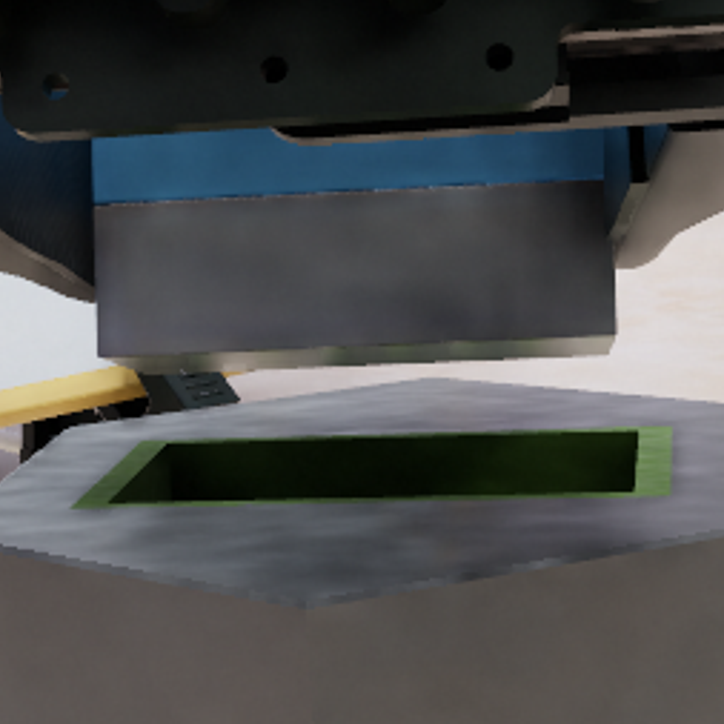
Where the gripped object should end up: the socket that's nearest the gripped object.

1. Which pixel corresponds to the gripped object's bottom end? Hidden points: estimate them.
(364, 357)
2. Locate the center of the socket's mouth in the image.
(382, 465)
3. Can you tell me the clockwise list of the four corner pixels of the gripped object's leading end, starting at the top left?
(96, 358), (618, 335), (609, 355), (144, 375)
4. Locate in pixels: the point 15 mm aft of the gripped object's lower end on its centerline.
(360, 241)
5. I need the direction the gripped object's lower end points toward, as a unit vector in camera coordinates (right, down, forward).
[0.03, 1.00, -0.08]
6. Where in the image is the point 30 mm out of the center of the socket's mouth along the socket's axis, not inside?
(368, 232)
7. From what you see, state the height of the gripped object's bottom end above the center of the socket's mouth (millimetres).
13
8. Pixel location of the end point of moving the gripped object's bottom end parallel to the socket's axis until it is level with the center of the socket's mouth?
(370, 458)
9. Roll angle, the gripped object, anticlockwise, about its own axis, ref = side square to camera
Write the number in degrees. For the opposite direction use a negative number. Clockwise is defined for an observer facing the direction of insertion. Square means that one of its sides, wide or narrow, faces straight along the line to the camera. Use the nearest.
-5
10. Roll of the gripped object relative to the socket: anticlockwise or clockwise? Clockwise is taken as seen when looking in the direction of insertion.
Anticlockwise
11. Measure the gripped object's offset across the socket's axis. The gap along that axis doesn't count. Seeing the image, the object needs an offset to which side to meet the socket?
The right
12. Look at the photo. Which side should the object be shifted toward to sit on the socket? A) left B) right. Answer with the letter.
B
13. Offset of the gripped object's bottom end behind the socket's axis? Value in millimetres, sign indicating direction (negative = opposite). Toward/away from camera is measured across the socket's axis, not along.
+5
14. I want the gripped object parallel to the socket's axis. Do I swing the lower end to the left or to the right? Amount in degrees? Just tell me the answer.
1° right
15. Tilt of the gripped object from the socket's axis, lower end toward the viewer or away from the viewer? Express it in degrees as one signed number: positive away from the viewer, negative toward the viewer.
-15
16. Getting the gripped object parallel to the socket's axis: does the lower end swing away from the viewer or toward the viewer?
Away
